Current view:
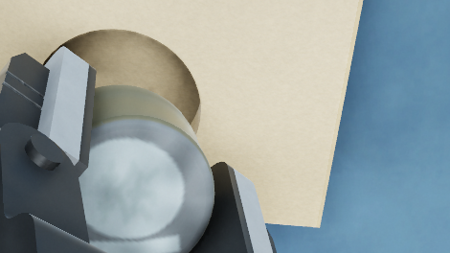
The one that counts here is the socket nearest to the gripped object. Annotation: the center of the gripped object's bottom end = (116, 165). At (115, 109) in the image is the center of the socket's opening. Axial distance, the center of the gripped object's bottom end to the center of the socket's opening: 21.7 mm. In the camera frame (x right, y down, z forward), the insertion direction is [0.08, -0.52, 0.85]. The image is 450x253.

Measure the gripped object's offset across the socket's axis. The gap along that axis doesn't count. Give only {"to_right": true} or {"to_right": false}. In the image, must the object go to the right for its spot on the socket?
{"to_right": false}

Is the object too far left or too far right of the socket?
right

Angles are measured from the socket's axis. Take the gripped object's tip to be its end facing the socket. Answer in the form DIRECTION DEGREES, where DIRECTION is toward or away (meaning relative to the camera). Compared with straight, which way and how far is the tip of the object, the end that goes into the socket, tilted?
away 13

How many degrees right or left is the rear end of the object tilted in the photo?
11° right.

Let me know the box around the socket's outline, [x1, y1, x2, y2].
[31, 29, 200, 181]

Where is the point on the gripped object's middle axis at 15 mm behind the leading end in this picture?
(127, 196)

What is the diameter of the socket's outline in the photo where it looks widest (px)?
170 px

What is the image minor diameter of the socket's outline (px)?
151 px

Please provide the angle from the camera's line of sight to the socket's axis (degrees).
27 degrees

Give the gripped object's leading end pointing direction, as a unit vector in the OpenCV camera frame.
[-0.16, -0.36, 0.92]

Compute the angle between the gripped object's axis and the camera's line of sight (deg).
22 degrees

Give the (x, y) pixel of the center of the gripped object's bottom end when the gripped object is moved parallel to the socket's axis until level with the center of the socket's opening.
(126, 112)
